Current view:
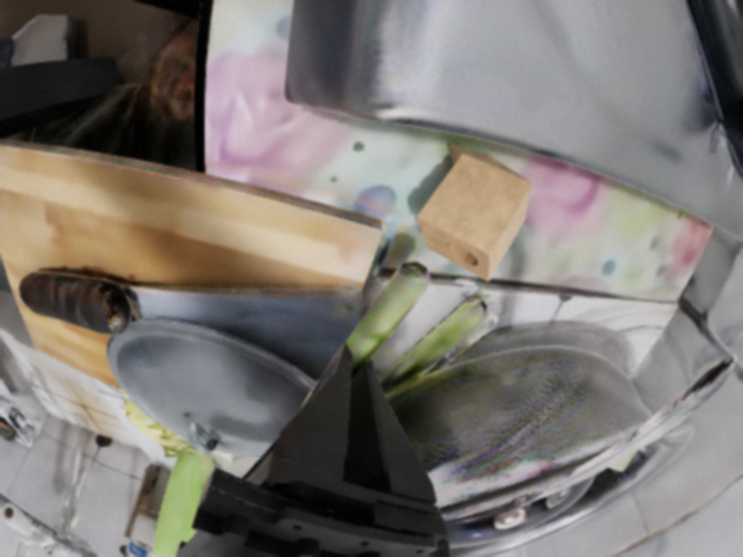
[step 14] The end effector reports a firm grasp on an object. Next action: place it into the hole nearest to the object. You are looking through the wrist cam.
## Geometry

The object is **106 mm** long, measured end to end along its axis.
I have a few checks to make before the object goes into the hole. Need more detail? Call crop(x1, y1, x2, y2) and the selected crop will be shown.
crop(310, 160, 500, 350)
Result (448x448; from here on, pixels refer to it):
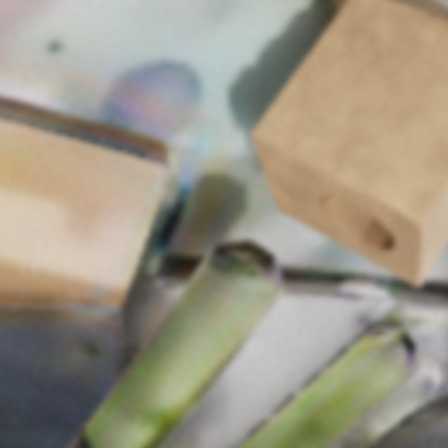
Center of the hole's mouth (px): [356, 223]
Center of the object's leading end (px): [263, 248]
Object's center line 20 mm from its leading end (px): [202, 333]
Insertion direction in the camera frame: [0.58, -0.80, 0.12]
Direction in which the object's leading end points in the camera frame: [0.57, -0.81, -0.14]
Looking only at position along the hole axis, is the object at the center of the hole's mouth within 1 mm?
No
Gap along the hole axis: 0.012 m
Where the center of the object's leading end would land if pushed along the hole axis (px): [297, 199]
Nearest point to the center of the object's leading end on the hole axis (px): [322, 275]
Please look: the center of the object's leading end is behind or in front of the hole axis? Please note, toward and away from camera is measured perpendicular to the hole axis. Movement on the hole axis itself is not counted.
Behind
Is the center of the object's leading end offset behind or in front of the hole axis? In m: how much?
0.008 m behind
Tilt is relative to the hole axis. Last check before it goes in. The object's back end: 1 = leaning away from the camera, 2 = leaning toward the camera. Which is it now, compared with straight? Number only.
1
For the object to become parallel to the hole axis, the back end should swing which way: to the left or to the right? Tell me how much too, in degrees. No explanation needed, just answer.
1.3° right
